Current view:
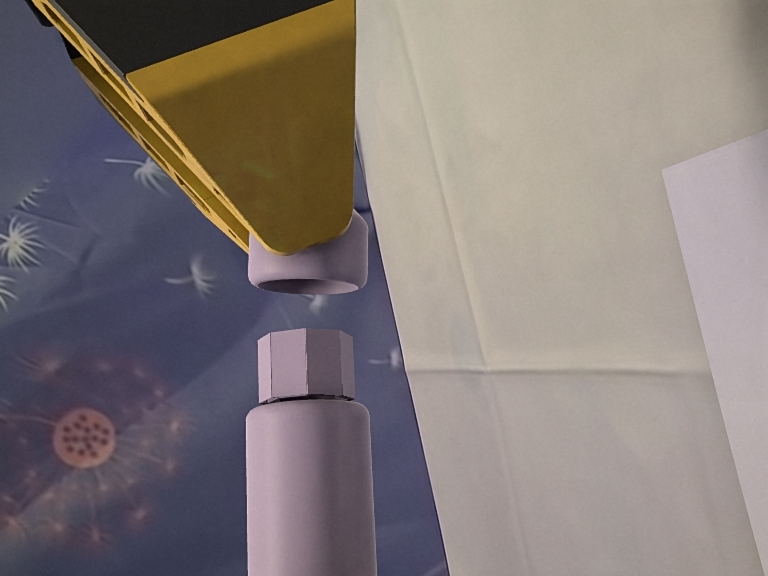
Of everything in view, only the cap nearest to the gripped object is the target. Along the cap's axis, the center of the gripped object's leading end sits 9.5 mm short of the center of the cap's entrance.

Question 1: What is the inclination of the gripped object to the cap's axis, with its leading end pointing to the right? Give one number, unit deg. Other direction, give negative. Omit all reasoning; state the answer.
-3
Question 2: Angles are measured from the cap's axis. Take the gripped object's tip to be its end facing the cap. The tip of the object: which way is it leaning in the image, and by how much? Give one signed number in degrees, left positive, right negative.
3°
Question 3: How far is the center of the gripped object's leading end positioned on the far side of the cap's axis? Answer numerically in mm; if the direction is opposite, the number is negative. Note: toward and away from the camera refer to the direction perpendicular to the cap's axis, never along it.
-1
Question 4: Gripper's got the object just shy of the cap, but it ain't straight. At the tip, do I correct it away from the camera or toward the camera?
Toward
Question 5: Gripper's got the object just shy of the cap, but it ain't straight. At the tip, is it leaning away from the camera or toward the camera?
Away
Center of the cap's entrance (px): (308, 286)
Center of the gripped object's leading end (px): (305, 338)
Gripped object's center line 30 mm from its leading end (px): (310, 510)
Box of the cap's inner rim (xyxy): [256, 278, 358, 294]
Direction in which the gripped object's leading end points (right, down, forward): [-0.05, -0.96, 0.26]
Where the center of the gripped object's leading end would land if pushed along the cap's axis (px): (306, 286)
